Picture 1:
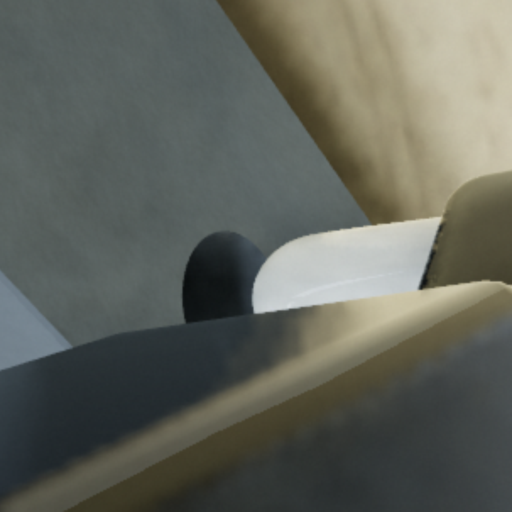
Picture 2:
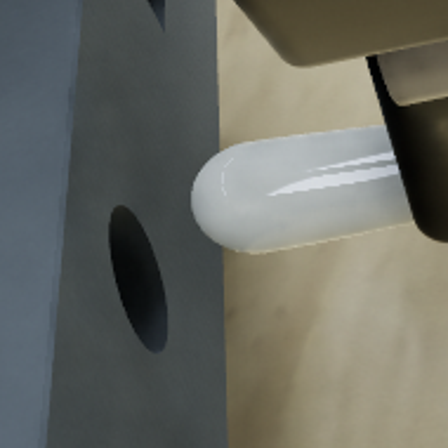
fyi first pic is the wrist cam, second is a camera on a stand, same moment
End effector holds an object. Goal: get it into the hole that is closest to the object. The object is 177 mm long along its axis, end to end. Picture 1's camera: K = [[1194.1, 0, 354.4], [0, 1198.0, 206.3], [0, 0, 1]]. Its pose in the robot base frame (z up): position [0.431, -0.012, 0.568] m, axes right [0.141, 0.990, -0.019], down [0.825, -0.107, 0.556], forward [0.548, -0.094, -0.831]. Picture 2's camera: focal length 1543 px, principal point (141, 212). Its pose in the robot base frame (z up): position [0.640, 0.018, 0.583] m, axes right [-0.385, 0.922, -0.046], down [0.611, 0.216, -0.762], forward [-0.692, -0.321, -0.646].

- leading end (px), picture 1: (261, 306)
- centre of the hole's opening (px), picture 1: (236, 308)
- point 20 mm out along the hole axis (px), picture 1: (375, 285)
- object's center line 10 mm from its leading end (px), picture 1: (340, 294)
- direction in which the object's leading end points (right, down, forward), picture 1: [-0.88, 0.17, 0.45]
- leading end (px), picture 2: (193, 206)
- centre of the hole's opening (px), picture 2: (139, 278)
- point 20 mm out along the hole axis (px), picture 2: (297, 233)
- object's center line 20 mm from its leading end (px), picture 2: (359, 179)
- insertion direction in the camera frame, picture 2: [-0.92, 0.27, 0.28]
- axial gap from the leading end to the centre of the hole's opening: 8.9 mm
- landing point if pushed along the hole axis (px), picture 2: (124, 227)
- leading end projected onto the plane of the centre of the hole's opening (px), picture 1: (200, 316)
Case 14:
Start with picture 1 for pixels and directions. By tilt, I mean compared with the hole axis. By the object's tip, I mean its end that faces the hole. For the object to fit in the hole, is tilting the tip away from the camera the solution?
Yes
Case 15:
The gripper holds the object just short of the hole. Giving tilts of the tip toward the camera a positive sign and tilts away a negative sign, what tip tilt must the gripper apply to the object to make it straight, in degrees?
-7°
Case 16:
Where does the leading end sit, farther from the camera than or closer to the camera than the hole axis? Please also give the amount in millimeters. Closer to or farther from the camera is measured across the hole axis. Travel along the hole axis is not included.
closer, 6.5 mm
